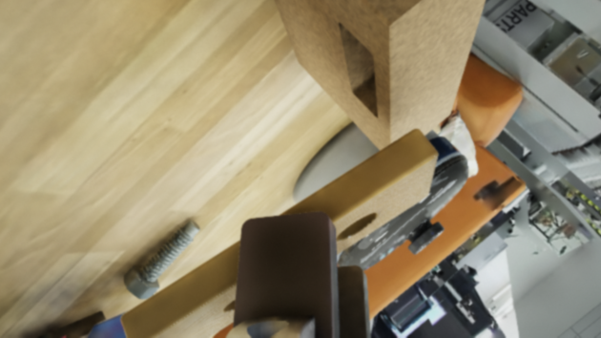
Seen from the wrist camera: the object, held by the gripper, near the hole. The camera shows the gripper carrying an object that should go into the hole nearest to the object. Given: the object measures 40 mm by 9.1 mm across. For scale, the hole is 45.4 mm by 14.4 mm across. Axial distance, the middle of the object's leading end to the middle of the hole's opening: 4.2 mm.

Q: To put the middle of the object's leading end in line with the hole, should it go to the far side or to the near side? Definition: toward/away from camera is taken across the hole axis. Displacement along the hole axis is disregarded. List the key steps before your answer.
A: Leading end at (424, 164), hole at (360, 76)
Gap along the axis ≈ 4.2 mm
Pushed straight in, it lands at (436, 155)
Its miss has a component of 6.7 px to the near side
Scale that way ≈ 0.88 px/mm
Offset = 6.7 / 0.88 = 7.6 mm
Answer: Far side

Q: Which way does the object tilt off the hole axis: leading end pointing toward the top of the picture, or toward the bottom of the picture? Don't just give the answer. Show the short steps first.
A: Leading end at (424, 164)
50 mm back along its center line: (277, 259)
If it were straight, that would be at (289, 277)
The difference has a component of 20.8 px toward the top of the picture
At about 3.63 px/mm, that's 20.8 / 3.63 = 5.7 mm
Its tail end leans asin(5.7 / 50) = 7° that way, so its leading end points toward the bottom of the picture
Answer: Down

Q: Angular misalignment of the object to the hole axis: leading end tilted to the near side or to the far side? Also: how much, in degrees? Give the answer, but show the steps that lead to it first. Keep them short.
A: If it were straight, the object would be seen about 76° from end-on
It's seen about 77° from end-on
Its tail end leans 77 - 76 = 1° to the far side, so its leading end points to the near side
Answer: Near side, 1°

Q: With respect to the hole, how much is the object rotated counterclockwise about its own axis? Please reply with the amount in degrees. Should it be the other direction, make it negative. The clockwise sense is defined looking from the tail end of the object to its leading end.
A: 2

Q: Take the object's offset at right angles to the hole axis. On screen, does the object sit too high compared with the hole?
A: No

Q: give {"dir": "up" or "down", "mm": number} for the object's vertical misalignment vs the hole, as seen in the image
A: {"dir": "down", "mm": 32.4}

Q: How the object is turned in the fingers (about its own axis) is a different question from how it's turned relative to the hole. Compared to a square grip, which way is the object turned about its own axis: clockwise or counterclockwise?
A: Clockwise

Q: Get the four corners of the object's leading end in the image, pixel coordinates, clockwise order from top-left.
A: (418, 124), (440, 152), (430, 195), (413, 173)

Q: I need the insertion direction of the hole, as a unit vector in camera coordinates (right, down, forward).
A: [0.78, -0.62, 0.08]

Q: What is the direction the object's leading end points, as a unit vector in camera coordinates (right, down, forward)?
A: [0.85, -0.53, 0.05]

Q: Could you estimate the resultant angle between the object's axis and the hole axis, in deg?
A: 7°
